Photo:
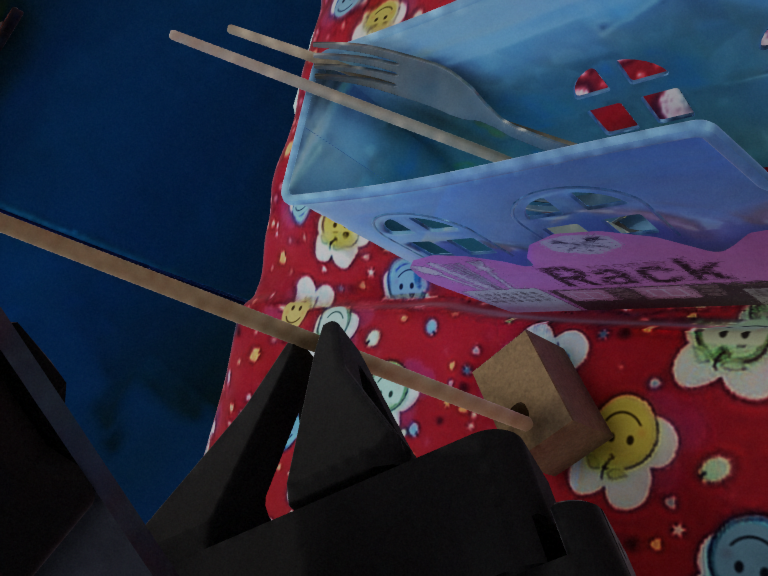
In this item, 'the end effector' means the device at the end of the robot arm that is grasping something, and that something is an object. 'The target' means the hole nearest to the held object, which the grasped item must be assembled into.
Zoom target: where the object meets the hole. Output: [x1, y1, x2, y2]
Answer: [480, 360, 590, 470]
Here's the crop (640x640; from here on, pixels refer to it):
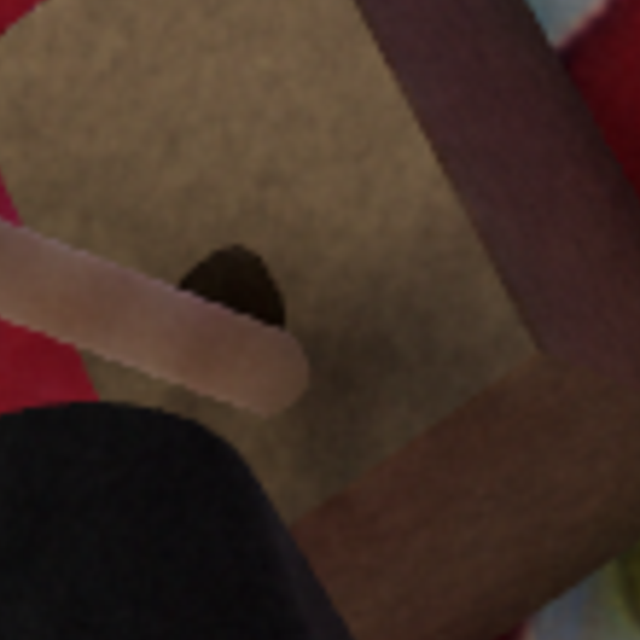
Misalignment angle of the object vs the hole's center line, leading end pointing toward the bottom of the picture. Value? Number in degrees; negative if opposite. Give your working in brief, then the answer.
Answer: Leading end at [279, 375]
20 mm back along its center line: [85, 301]
If it were straight, that would be at [82, 303]
The difference has a component of 3.6 px toward the top of the picture
At about 17.6 px/mm, that's 3.6 / 17.6 = 0.2 mm
Its rear end leans asin(0.2 / 20) = 1° that way, so its leading end points toward the bottom of the picture
Final answer: 1
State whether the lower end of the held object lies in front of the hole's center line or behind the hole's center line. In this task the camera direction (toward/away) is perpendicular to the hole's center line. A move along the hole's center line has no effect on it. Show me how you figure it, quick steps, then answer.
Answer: Leading end at [279, 375], hole at [224, 316]
Gap along the axis ≈ 2.1 mm
Pushed straight in, it lands at [298, 382]
Its miss has a component of 91.2 px toward the viewer
Scale that way ≈ 13.65 px/mm
Offset = 91.2 / 13.65 = 6.7 mm
Final answer: in front
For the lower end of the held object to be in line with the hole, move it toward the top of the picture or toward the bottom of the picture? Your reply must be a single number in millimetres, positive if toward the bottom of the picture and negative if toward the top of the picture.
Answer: -2.2
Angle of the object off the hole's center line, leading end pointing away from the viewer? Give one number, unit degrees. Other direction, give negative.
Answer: 0
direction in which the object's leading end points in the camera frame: [0.68, 0.34, 0.65]
